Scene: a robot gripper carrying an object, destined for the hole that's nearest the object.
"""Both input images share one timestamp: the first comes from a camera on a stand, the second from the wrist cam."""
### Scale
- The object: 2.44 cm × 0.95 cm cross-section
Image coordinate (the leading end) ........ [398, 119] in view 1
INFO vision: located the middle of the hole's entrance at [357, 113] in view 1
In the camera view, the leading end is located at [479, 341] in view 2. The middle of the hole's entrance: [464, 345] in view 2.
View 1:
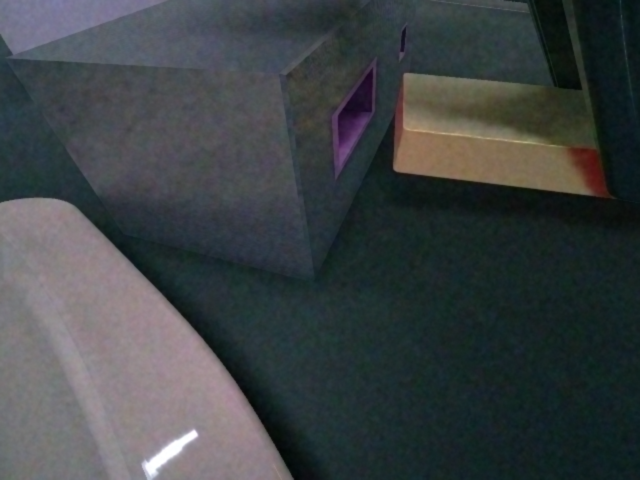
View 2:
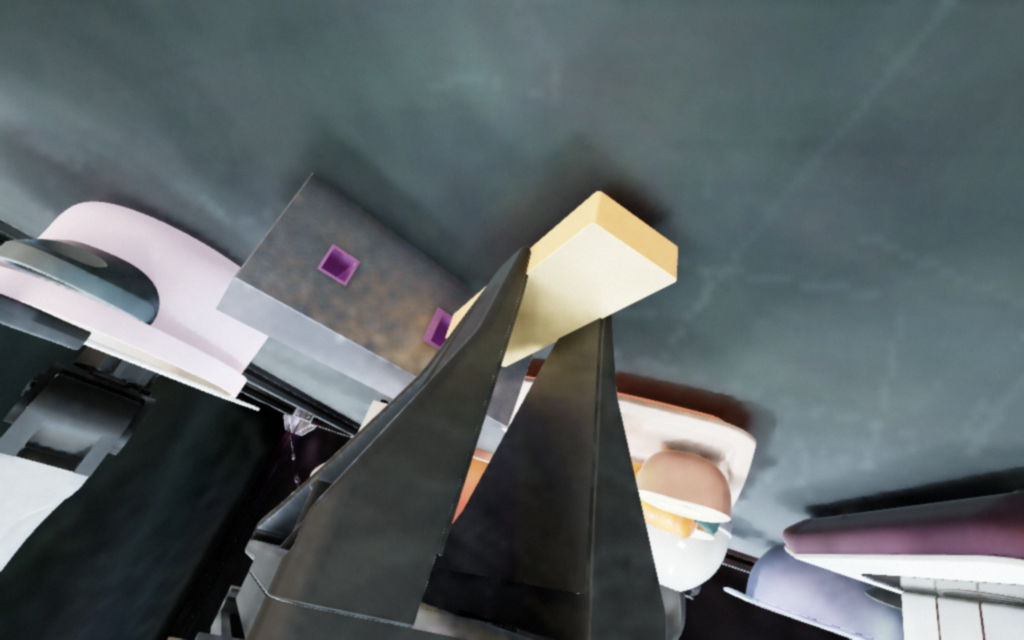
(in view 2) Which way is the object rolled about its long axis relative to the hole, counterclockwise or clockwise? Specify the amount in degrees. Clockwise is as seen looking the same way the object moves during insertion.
1.9° counterclockwise

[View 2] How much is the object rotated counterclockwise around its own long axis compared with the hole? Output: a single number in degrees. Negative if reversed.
1.9

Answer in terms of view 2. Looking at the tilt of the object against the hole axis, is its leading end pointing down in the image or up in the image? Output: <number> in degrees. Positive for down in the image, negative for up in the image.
12.0

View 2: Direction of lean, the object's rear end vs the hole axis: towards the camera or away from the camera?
Towards

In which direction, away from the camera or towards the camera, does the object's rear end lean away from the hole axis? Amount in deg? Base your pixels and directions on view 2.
4.8° towards

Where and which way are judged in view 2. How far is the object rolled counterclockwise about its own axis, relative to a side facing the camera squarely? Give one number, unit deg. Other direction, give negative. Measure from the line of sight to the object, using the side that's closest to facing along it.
34.6

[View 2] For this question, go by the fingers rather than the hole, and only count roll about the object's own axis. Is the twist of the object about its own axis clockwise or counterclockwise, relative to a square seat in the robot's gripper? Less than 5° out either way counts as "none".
none
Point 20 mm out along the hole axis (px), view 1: [453, 122]
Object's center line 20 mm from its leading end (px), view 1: [496, 129]
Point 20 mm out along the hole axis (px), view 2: [497, 338]
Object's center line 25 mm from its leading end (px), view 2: [516, 317]
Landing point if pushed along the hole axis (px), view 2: [465, 344]
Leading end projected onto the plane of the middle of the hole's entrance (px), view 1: [357, 115]

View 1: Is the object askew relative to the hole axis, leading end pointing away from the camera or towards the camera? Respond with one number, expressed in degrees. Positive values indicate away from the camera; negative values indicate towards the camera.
-12.9

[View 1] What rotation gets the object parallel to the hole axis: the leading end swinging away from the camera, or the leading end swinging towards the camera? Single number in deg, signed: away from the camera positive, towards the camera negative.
12.9
